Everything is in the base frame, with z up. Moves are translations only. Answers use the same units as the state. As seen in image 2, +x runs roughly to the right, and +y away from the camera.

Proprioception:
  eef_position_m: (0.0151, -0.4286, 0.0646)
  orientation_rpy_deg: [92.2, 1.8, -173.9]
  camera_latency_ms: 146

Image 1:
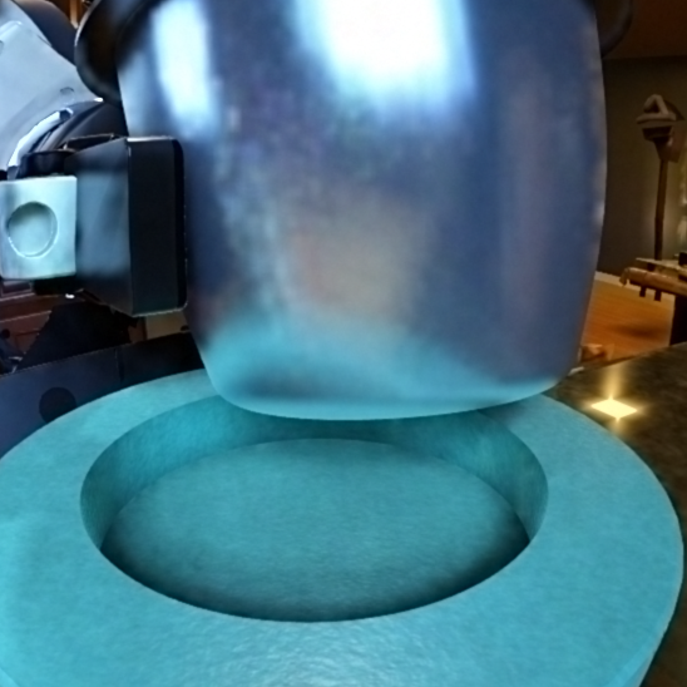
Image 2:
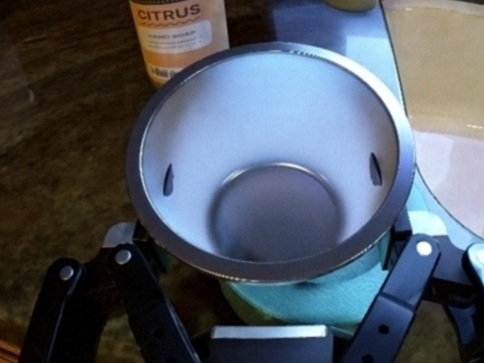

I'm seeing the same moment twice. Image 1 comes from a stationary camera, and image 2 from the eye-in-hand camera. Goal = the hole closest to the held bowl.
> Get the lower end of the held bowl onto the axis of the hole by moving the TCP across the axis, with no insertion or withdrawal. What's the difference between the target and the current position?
(0.0203, 0.0077, 0.0000)
